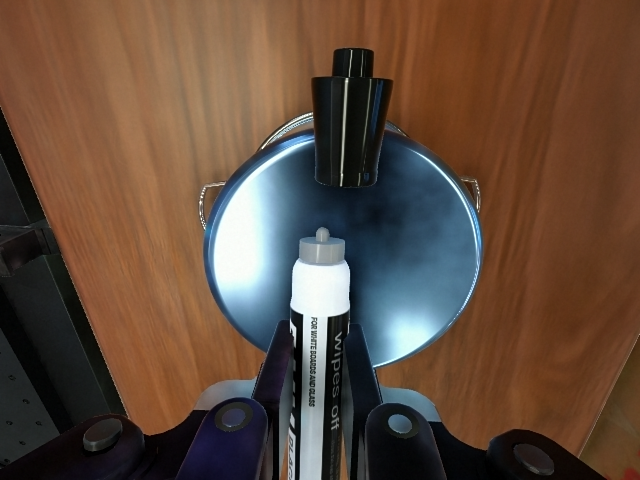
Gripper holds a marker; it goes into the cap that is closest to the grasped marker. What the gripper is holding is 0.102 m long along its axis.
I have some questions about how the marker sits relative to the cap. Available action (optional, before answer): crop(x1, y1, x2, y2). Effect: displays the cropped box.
crop(210, 120, 460, 370)
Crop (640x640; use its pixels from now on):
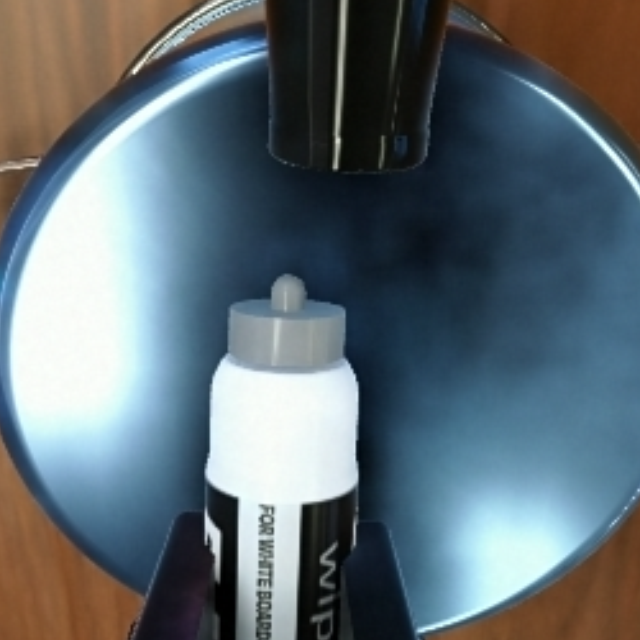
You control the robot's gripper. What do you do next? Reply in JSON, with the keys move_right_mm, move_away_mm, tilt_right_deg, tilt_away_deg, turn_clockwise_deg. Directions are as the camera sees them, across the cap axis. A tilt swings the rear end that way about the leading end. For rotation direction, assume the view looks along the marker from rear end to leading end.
{"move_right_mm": 5.3, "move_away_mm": -2.8, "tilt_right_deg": -1, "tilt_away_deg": 15, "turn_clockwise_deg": 0}
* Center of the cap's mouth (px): (346, 153)
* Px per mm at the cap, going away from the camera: 2.4
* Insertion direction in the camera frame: [0.03, -0.91, -0.42]
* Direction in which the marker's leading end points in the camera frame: [0.03, -0.98, -0.17]
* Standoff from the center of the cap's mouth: 14.4 mm
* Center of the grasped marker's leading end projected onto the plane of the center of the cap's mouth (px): (294, 144)
